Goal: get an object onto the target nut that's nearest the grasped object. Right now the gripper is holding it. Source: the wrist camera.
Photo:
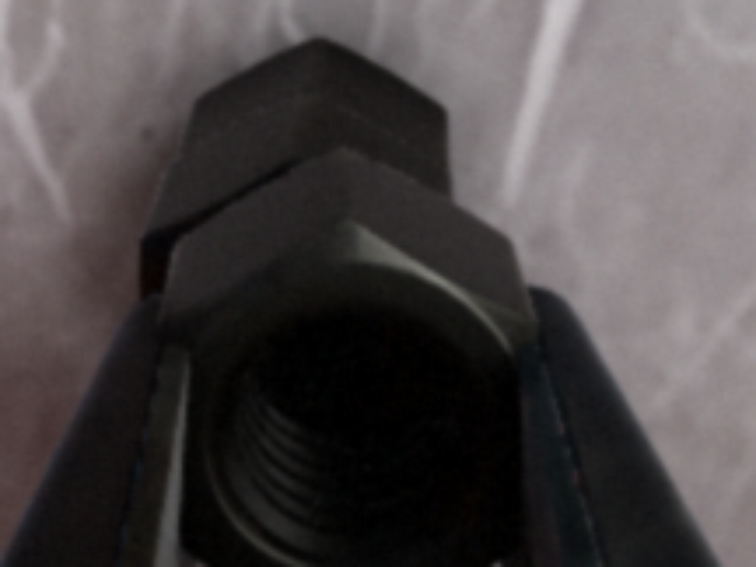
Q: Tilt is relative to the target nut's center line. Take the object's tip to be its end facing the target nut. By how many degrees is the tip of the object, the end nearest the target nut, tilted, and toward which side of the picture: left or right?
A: 4° to the left
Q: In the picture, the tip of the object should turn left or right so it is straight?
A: right
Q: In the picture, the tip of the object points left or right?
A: left
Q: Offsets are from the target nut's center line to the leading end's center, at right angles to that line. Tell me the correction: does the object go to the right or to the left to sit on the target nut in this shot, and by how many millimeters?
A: To the left, 3.4 millimeters
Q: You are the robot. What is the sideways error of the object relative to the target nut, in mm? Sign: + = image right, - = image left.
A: +3.4 mm
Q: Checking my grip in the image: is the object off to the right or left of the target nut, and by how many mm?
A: Right, 3.4 mm
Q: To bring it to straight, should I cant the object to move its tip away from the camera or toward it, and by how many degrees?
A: Tip toward the camera, 6°
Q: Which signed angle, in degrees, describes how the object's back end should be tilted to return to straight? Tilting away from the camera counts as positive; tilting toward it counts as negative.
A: +6°
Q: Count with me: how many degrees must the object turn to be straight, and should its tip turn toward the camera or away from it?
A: 6 degrees, toward the camera.
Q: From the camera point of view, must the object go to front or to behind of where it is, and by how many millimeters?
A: To behind, 4.1 mm
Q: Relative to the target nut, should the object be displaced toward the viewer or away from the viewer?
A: Away from the viewer
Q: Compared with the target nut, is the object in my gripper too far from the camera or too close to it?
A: It's too close to the camera.
